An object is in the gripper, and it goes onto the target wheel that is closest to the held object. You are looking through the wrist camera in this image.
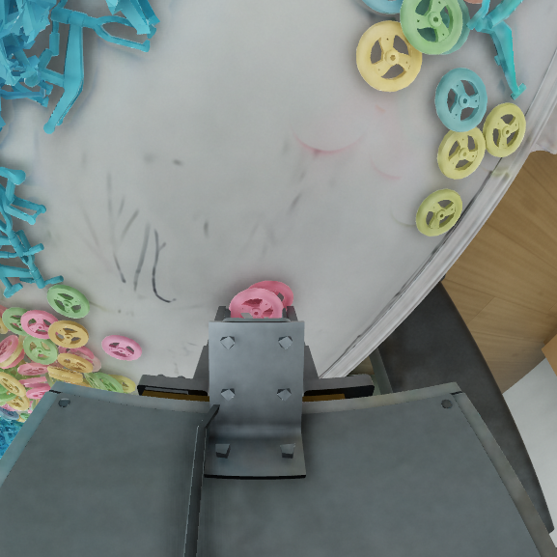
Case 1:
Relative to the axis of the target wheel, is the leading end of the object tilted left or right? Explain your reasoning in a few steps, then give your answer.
Leading end at (256, 307)
10 mm back along its center line: (256, 319)
If it were straight, that would be at (257, 321)
The difference has a component of 1.0 px left
At about 1.83 px/mm, that's 1.0 / 1.83 = 0.5 mm
Its tail end leans asin(0.5 / 10) = 3° that way, so its leading end points right
=> Right

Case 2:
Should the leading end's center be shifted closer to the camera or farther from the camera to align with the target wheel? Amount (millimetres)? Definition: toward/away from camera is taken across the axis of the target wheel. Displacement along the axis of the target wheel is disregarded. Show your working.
Leading end at (256, 307), target wheel at (268, 302)
Gap along the axis ≈ 5.0 mm
Pushed straight on, it lands at (255, 301)
Its miss has a component of 2.9 px closer to the camera
Scale that way ≈ 1.1 px/mm
Offset = 2.9 / 1.1 = 2.6 mm
=> 2.6 mm farther

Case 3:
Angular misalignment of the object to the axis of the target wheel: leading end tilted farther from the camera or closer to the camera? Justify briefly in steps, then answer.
If it were straight, the object would be seen about 50° from end-on
It's seen about 40° from end-on
Its tail end leans 50 - 40 = 10° closer to the camera, so its leading end points farther from the camera
=> Farther

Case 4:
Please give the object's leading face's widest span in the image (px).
53

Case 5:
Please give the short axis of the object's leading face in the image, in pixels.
40

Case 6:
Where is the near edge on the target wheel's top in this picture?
(266, 285)

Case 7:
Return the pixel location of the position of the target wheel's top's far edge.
(269, 318)

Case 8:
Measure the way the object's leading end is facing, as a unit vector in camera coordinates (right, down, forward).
[0.04, -0.38, 0.93]

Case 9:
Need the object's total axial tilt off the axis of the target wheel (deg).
11
